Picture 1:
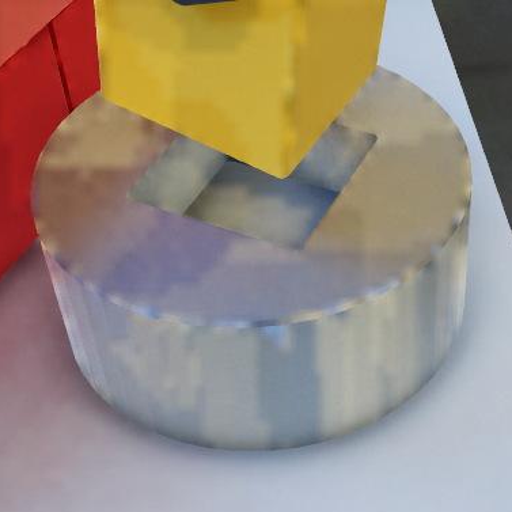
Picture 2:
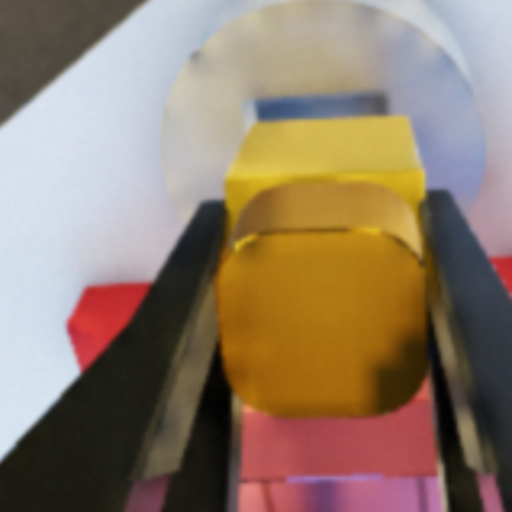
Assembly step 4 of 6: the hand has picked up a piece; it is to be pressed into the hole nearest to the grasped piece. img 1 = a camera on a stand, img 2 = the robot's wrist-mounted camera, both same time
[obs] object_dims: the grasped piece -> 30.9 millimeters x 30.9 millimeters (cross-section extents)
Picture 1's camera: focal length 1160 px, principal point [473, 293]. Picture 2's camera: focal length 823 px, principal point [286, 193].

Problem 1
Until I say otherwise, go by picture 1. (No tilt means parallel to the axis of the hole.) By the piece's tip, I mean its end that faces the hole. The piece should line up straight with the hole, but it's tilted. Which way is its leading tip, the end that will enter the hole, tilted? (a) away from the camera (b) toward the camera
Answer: a

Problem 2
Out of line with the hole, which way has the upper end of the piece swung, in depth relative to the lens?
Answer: Toward the lens

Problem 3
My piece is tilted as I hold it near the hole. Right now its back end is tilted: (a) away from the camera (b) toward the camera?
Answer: b

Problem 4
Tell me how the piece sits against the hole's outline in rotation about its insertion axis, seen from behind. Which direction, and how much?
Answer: Clockwise, 2 degrees

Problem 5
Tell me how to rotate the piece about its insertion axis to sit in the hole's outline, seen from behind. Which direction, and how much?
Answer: Counterclockwise, 2 degrees

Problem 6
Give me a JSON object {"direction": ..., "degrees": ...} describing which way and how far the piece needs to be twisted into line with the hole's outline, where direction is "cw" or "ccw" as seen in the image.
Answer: {"direction": "ccw", "degrees": 2}

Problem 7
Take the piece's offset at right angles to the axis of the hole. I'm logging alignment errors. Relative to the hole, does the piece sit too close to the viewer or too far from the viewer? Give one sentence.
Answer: It sits too close to the viewer.

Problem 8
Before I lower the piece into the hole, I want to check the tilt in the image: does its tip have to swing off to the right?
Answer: Yes

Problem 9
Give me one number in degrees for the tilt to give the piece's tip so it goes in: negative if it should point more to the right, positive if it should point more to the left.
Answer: -7°
